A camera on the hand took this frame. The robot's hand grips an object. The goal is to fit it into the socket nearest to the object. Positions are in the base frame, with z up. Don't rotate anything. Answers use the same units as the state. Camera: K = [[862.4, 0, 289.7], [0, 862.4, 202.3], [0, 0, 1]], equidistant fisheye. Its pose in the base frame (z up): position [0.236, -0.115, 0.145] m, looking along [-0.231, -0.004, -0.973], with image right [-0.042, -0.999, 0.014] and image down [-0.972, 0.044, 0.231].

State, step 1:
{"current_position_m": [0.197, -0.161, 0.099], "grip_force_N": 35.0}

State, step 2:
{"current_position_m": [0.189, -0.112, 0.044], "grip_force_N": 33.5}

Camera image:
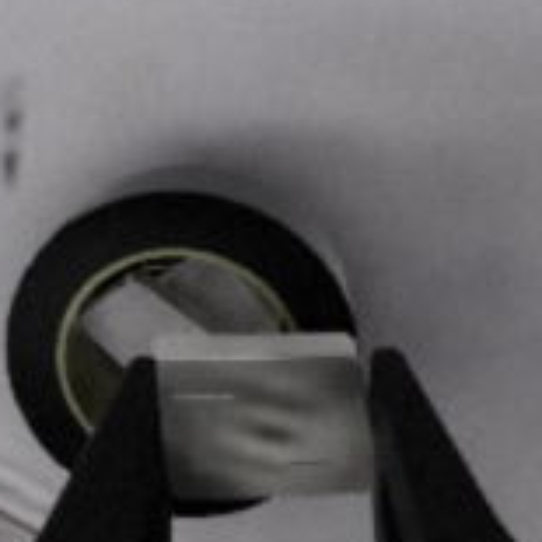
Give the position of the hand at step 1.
[0.197, -0.161, 0.099]
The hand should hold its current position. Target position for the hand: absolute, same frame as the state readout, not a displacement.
[0.189, -0.112, 0.044]
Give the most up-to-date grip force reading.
33.5 N
